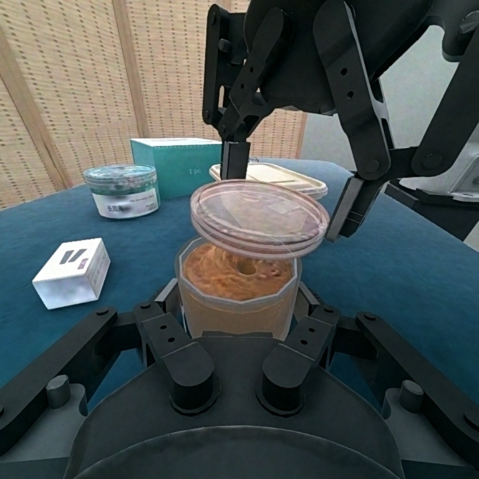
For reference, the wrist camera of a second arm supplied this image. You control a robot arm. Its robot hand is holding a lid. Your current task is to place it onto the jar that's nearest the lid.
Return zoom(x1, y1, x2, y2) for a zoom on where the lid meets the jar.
zoom(80, 110, 370, 400)
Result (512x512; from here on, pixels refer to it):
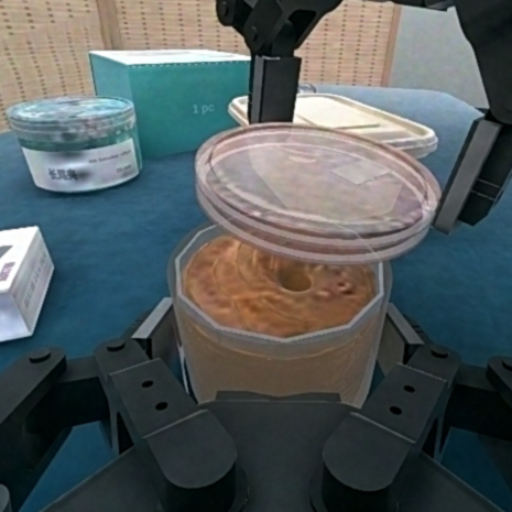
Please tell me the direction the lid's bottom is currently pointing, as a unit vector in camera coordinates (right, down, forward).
[-0.11, 0.81, 0.57]
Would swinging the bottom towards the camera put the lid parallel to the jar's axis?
Yes
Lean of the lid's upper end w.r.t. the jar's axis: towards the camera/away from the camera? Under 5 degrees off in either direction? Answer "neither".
neither
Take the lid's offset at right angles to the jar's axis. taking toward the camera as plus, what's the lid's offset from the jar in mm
-13.4 mm
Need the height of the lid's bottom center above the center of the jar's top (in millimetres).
23.6
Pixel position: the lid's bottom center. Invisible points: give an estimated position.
(312, 190)
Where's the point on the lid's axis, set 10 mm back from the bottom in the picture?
(317, 166)
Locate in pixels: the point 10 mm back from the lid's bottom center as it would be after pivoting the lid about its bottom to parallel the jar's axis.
(315, 165)
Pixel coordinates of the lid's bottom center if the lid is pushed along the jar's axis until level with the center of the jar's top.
(308, 242)
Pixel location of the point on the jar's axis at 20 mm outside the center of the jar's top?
(281, 213)
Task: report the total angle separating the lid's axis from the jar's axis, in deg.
6
